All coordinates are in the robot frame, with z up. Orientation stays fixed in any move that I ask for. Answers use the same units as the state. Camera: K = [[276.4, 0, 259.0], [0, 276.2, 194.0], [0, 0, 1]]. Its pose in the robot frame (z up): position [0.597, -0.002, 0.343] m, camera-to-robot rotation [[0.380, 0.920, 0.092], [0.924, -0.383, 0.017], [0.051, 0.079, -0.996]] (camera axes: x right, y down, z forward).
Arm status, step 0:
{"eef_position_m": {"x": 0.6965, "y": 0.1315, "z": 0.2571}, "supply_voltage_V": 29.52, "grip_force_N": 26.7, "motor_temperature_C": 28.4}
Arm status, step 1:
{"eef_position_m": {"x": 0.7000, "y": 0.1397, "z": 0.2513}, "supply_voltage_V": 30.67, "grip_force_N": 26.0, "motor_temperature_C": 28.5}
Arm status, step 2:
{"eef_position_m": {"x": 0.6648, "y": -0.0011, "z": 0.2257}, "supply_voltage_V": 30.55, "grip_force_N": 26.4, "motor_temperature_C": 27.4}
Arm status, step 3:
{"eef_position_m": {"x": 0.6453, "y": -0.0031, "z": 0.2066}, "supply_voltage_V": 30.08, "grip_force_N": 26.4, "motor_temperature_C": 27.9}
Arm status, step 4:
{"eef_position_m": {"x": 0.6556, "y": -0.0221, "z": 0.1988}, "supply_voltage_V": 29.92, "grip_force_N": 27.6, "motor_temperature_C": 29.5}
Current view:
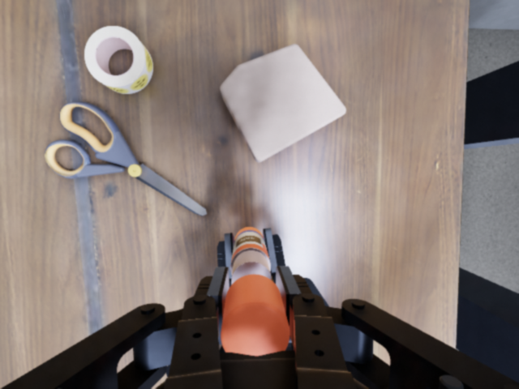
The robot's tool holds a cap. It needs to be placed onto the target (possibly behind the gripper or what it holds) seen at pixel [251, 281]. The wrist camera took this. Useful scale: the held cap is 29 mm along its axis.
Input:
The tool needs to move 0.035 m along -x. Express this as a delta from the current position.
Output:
{"x": -0.0350, "y": 0.0000, "z": 0.0000}

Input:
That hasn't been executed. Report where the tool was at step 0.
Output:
{"x": 0.6965, "y": 0.1315, "z": 0.2571}

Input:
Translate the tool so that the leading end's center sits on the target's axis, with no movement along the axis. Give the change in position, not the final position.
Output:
{"x": 0.0015, "y": -0.0009, "z": 0.0000}
